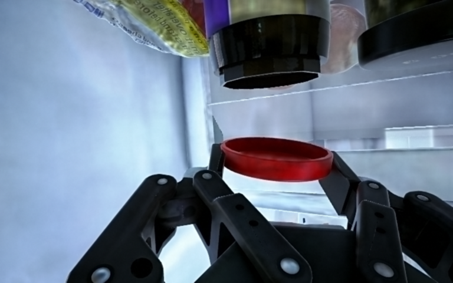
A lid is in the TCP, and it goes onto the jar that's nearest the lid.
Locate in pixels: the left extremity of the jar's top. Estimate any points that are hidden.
(221, 87)
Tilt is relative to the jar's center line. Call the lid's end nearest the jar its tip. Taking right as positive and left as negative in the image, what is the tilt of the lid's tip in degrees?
8.9°
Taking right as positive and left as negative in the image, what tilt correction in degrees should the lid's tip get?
-8.9°
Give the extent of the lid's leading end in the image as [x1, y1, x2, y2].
[220, 136, 333, 161]
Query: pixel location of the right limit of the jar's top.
(321, 76)
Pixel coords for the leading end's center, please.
(275, 146)
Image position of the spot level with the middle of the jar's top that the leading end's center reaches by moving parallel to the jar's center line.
(270, 81)
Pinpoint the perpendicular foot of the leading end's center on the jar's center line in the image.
(274, 146)
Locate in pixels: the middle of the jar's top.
(269, 81)
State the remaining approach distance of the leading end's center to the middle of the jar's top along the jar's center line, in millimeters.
37.8 mm
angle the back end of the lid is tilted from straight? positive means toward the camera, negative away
-6.2°
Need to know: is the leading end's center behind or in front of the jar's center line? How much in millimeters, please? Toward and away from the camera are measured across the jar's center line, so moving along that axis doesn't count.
Unclear from this view: probably between 15.0 mm in front and 2.0 mm behind. A closer look or another angle would help.
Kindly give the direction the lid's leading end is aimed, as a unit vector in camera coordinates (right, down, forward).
[0.05, -0.98, -0.19]
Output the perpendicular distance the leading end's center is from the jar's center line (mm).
0.5 mm
